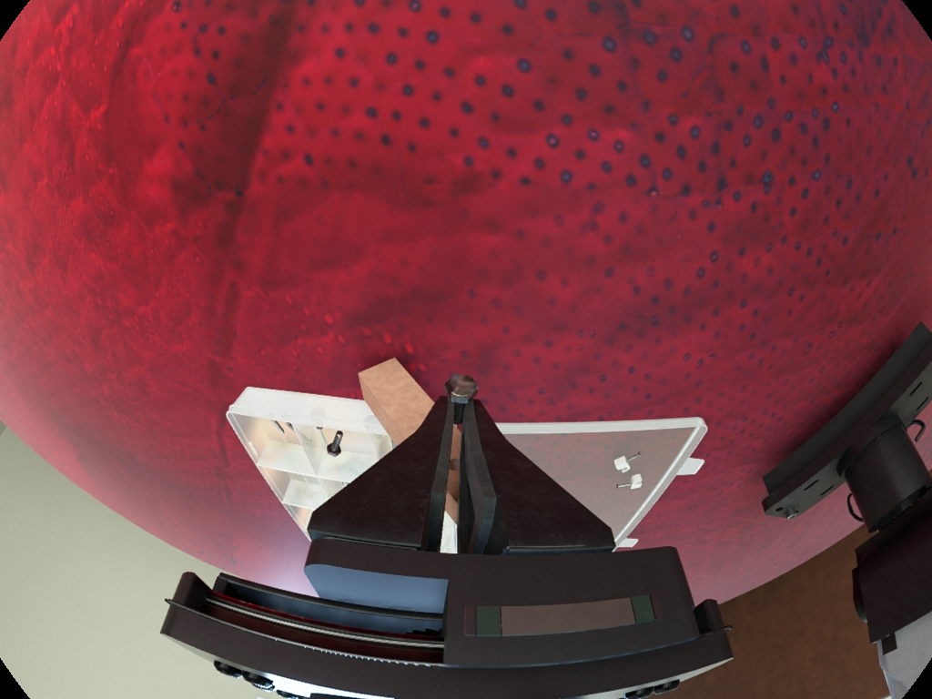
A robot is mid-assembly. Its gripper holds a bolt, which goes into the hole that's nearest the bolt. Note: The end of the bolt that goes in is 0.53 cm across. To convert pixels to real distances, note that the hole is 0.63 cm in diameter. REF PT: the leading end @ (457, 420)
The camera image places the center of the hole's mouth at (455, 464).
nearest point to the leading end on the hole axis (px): (455, 425)
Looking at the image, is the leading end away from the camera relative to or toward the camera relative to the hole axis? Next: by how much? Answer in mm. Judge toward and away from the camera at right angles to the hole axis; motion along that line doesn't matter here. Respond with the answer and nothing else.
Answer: away, 2 mm
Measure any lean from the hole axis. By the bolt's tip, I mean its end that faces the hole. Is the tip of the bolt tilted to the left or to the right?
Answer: The tip is tilted to the left.
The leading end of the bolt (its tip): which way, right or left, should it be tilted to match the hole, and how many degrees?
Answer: Right, 4°
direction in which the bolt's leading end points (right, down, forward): [-0.09, 0.70, 0.70]
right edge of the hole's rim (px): (462, 464)
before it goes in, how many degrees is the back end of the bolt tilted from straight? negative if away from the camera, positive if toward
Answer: +6°
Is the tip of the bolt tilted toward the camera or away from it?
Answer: away
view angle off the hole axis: 33°
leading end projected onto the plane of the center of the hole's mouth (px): (456, 459)
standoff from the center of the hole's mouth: 26 mm
